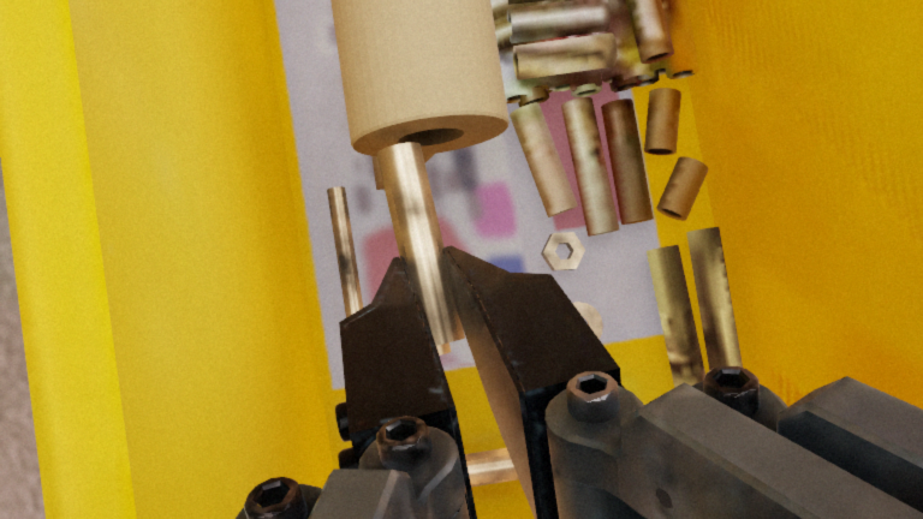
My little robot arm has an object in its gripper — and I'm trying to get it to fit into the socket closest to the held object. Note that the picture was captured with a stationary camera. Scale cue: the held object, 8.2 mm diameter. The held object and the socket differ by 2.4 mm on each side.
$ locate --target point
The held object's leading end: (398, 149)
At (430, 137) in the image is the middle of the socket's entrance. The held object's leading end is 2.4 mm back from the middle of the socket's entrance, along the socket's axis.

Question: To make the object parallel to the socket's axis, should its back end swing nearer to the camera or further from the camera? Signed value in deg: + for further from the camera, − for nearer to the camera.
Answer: 1
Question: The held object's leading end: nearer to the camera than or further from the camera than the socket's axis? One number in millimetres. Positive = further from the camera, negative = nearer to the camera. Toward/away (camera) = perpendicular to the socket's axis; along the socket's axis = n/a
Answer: -5
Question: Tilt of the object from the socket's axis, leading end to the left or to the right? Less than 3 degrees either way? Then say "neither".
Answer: Left
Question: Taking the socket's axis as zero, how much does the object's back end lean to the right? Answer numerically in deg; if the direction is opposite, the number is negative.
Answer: 5
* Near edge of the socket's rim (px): (430, 129)
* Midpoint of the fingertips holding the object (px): (422, 261)
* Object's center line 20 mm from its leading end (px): (422, 253)
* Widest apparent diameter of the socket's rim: 68 px
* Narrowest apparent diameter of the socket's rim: 16 px
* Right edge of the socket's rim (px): (464, 133)
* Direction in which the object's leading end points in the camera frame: [-0.23, -0.97, 0.07]
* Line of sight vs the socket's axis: 77 degrees
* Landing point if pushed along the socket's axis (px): (396, 136)
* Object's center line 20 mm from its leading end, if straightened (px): (413, 254)
